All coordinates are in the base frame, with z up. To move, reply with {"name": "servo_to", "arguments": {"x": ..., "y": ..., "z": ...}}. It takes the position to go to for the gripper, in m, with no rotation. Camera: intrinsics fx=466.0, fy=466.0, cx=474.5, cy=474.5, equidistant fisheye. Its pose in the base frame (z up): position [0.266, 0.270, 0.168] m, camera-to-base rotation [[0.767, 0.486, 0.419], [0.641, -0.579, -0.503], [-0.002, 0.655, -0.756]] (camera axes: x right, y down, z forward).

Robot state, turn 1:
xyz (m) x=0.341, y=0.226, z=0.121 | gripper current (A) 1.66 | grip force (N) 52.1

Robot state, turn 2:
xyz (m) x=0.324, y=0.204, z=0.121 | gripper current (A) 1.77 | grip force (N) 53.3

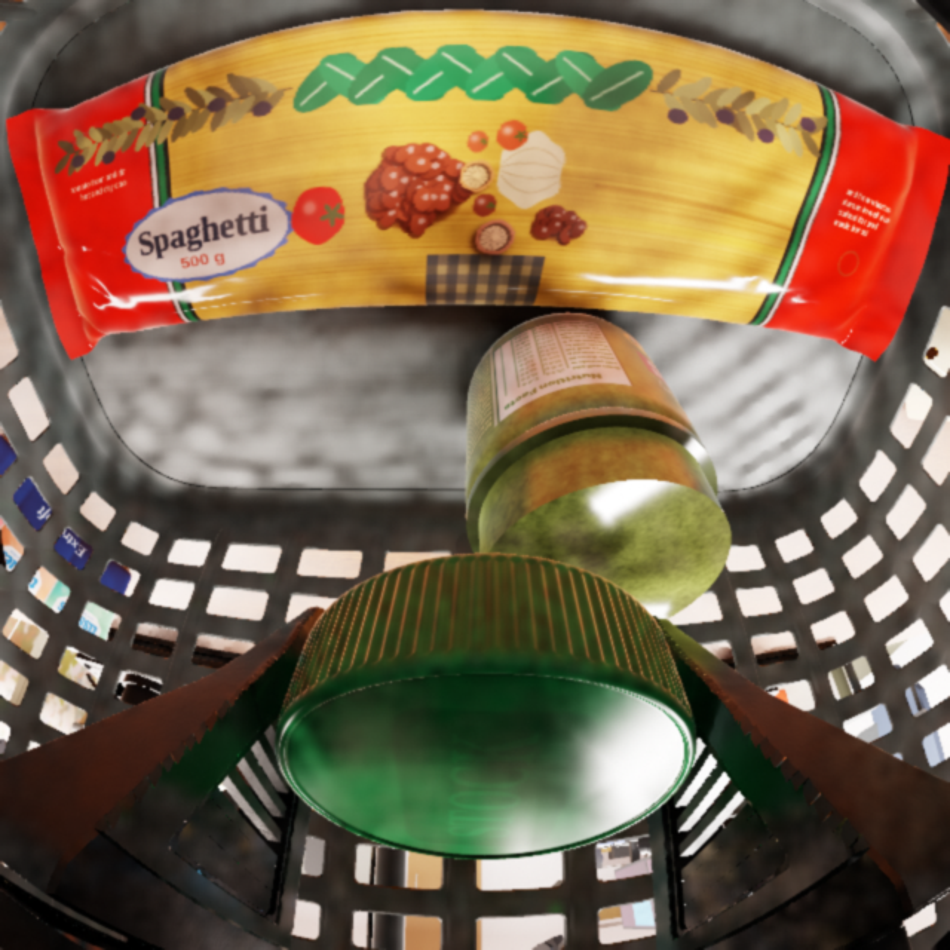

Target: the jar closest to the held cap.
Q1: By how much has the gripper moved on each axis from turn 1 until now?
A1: x=-0.017, y=-0.022, z=0.000

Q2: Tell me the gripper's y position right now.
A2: 0.204 m

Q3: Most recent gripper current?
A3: 1.77 A

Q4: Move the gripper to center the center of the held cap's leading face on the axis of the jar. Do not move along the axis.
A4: {"name": "servo_to", "arguments": {"x": 0.348, "y": 0.220, "z": 0.121}}

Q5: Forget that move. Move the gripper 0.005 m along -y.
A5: {"name": "servo_to", "arguments": {"x": 0.324, "y": 0.199, "z": 0.121}}
